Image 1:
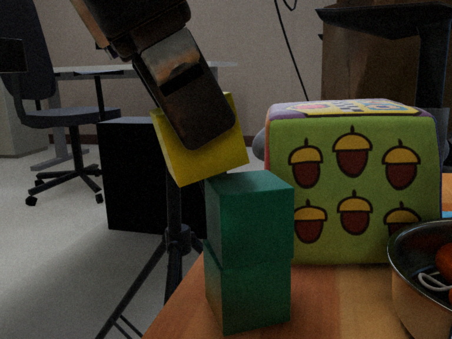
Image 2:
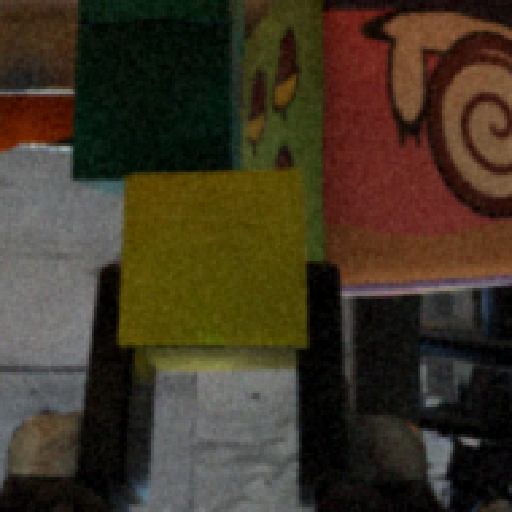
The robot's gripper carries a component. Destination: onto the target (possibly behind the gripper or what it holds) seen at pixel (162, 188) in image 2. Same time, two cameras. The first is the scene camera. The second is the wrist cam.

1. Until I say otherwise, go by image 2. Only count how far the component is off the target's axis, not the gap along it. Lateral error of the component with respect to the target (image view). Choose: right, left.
Right

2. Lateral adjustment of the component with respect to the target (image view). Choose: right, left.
Left

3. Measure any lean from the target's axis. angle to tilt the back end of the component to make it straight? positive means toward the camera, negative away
-13°

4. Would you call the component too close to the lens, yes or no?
Yes

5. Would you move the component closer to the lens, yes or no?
No

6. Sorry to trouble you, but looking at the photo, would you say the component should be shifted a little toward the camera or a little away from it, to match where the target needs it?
away

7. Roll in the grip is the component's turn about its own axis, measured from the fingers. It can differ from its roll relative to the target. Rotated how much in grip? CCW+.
+2°

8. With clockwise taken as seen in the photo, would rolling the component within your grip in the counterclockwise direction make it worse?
Yes

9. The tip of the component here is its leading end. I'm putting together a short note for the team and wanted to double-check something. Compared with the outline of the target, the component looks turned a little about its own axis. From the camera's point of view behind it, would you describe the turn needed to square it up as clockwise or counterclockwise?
Clockwise
